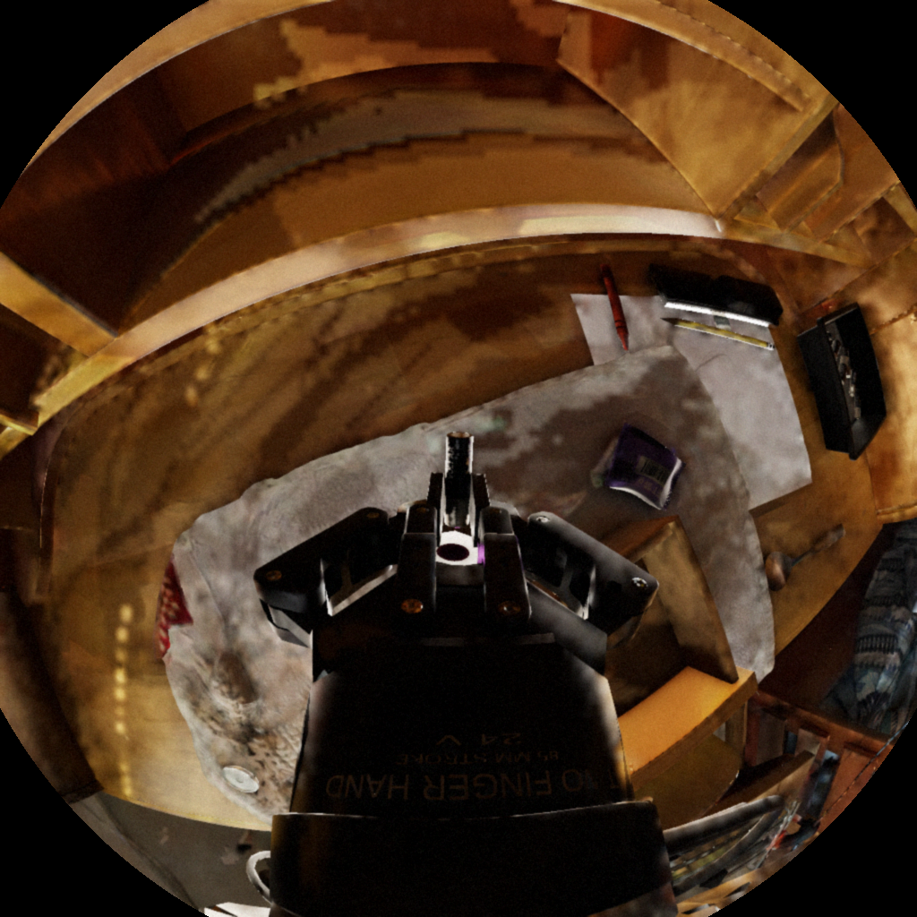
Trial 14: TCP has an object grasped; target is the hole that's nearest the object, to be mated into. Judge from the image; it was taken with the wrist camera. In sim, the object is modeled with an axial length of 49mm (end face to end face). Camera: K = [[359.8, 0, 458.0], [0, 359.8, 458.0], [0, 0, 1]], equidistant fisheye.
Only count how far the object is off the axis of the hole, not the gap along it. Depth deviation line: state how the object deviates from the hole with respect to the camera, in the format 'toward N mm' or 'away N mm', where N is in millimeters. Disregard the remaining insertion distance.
away 1.7 mm
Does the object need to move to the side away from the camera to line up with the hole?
No
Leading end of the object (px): (456, 524)
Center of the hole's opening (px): (453, 551)
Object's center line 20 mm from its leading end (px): (459, 489)
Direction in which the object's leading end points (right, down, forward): [-0.07, 0.95, 0.29]
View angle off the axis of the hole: 59°
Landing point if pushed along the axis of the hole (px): (453, 550)
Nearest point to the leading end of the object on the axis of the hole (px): (455, 525)
